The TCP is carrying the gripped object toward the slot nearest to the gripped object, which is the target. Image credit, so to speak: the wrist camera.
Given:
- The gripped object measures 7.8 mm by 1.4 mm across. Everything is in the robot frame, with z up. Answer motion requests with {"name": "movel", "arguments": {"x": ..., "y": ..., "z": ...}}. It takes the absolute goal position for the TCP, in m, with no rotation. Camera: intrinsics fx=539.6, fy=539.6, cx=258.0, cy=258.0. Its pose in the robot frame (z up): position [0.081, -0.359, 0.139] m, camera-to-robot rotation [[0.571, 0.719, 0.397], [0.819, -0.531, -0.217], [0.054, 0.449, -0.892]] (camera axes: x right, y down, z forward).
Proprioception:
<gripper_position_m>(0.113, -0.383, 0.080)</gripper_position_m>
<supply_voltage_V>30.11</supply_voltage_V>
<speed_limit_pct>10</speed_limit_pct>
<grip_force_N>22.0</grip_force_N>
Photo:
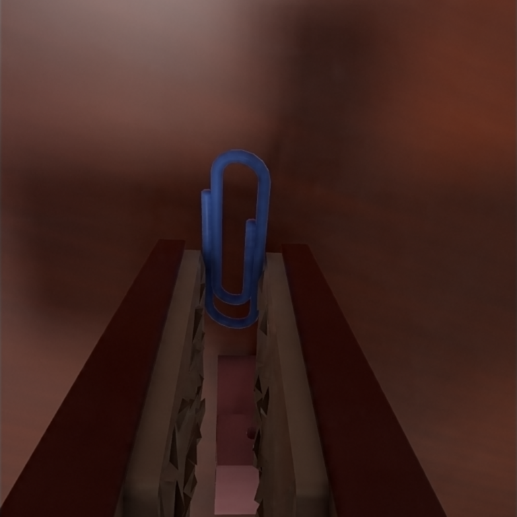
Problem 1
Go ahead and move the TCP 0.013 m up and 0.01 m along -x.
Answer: {"name": "movel", "arguments": {"x": 0.103, "y": -0.383, "z": 0.093}}

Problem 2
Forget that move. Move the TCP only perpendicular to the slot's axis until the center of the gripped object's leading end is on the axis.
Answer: {"name": "movel", "arguments": {"x": 0.119, "y": -0.377, "z": 0.082}}

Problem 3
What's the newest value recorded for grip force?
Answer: 22.0 N
